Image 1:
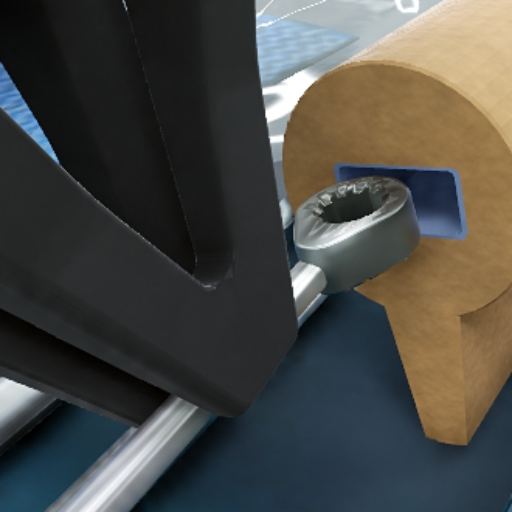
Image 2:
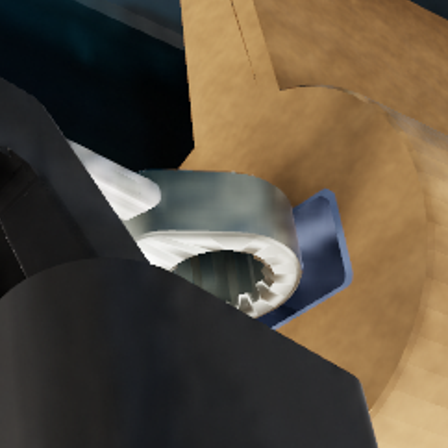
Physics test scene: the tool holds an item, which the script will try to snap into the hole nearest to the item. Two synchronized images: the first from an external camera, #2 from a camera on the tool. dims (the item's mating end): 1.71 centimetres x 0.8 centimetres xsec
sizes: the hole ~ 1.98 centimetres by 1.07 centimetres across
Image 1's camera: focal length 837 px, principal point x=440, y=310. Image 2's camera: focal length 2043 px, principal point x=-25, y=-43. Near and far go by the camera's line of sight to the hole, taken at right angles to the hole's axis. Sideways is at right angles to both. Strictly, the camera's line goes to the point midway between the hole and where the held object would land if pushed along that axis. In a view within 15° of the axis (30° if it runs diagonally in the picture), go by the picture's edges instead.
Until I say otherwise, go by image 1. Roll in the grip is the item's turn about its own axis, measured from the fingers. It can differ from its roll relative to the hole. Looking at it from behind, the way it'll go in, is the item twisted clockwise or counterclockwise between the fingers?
clockwise
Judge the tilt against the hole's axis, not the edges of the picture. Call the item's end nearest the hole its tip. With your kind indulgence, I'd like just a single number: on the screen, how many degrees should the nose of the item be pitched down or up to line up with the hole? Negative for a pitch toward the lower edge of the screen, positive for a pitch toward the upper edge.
-3°
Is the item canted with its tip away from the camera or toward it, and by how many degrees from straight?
Tip toward the camera, 2°
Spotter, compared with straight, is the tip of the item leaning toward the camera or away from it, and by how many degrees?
Toward the camera, 2°
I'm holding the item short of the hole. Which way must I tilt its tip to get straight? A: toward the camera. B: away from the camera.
B
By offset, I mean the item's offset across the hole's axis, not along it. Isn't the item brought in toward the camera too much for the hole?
No
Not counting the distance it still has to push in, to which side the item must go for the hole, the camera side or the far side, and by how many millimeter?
To the camera side, 1 mm.
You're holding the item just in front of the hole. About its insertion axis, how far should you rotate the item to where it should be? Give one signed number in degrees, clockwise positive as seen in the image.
+2°
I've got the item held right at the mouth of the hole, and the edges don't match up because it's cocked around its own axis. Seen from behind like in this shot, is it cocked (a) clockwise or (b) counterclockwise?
b
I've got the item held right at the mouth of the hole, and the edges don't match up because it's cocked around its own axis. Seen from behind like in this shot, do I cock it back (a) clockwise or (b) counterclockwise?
a
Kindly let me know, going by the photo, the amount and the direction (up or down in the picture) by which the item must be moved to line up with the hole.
Down, 2 mm
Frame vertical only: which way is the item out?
Toward the top
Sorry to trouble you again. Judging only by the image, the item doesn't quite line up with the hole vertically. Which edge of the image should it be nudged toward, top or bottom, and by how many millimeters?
Bottom, 2 mm
